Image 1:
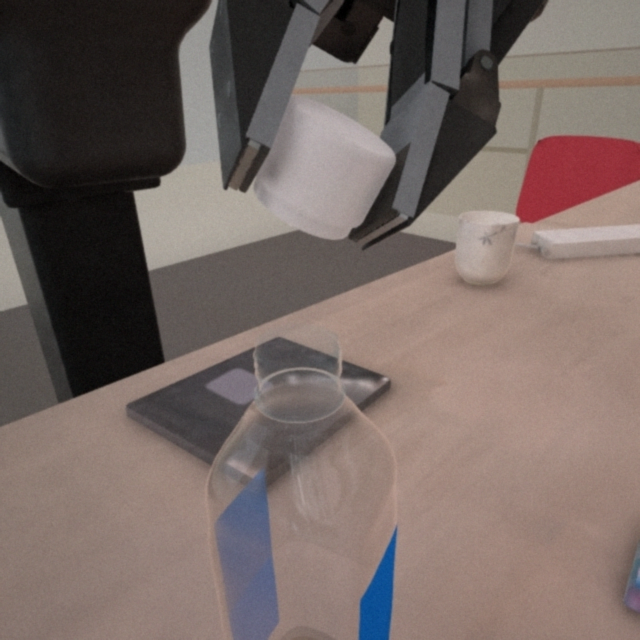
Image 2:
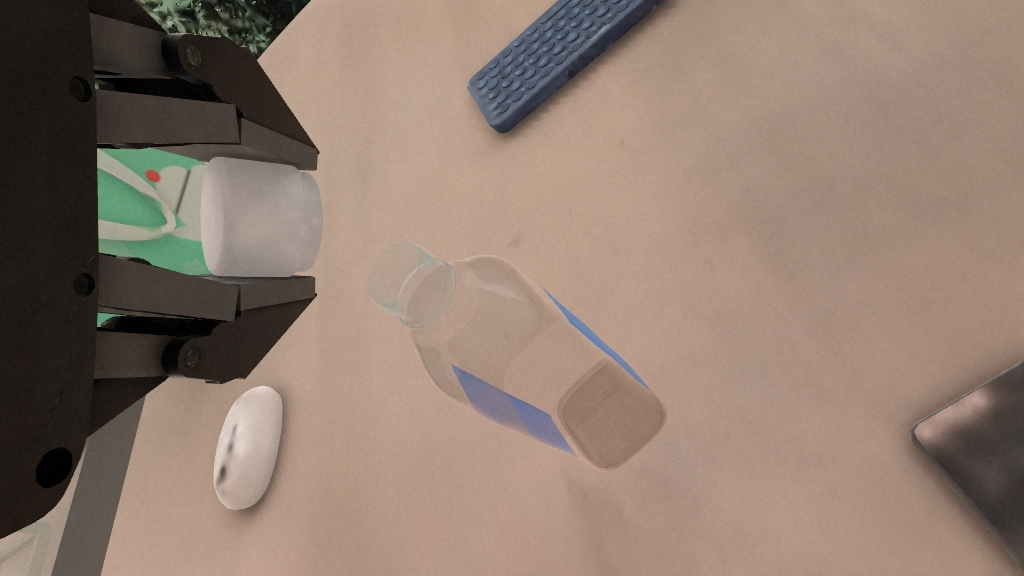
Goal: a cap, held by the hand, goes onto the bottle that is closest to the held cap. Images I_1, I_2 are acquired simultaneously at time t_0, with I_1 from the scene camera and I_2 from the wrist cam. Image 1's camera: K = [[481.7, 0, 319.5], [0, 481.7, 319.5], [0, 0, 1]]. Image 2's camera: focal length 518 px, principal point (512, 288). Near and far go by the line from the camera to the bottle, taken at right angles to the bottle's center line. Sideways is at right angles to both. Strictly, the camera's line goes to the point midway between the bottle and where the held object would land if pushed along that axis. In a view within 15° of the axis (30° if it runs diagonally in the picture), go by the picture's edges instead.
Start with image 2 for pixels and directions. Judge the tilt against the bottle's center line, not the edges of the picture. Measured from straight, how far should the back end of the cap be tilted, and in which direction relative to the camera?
3°, toward the camera
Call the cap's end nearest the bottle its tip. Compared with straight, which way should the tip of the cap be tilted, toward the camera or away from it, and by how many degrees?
Away from the camera, 3°
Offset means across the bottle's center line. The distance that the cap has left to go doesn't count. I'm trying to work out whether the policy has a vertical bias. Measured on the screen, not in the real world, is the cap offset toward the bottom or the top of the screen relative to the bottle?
Bottom
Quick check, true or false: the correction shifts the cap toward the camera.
False
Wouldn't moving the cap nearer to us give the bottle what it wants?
No
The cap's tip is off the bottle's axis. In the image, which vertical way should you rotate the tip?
Down
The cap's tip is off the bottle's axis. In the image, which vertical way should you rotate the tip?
Down
